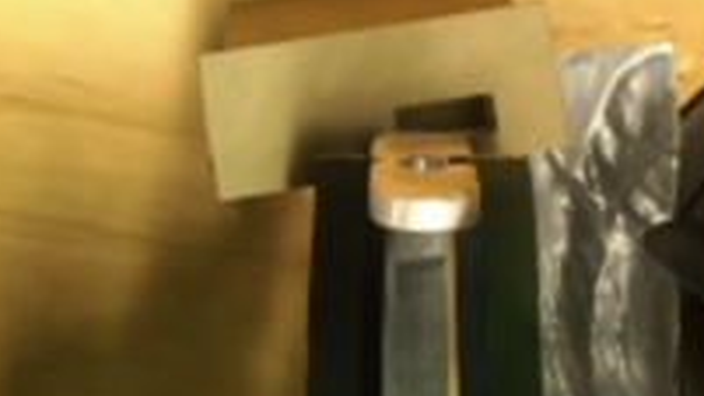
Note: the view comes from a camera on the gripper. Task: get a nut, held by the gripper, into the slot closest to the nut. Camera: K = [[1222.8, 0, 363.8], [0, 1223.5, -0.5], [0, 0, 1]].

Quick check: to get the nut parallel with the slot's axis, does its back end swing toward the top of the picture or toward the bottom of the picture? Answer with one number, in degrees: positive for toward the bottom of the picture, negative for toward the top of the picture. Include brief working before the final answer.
Leading end at (419, 146)
20 mm back along its center line: (425, 201)
If it were straight, that would be at (425, 159)
The difference has a component of 42.6 px toward the bottom of the picture
At about 11.32 px/mm, that's 42.6 / 11.32 = 3.8 mm
Its back end leans asin(3.8 / 20) = 11° that way, so its leading end points toward the top of the picture
Answer: -11
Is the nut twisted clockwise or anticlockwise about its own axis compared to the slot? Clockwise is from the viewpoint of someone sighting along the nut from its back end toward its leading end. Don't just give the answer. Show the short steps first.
Across its leading end, its midline runs from (382, 145) to (455, 147)
Matched to the slot, that would run from (382, 151) to (455, 140)
So it's rolled about 10° clockwise
Answer: clockwise
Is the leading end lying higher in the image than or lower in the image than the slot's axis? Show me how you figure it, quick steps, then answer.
Leading end at (419, 146), slot at (445, 120)
Gap along the axis ≈ 3.5 mm
Pushed straight in, it lands at (418, 144)
Its miss has a component of 24.3 px toward the bottom of the picture
Scale that way ≈ 9.29 px/mm
Offset = 24.3 / 9.29 = 2.6 mm
Answer: lower
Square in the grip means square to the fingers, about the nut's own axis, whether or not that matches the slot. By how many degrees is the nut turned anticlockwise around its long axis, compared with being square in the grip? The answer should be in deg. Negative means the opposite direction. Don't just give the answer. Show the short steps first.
Across its leading end, its midline runs from (382, 145) to (455, 147)
Square in the fingers, that would run from (382, 146) to (455, 146)
So it's rolled about 1° clockwise
Answer: -1
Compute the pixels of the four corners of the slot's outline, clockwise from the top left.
(392, 108), (492, 92), (499, 132), (398, 147)
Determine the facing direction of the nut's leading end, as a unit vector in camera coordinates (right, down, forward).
[0.02, -0.13, 0.99]
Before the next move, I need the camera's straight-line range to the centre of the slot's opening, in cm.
13.3 cm
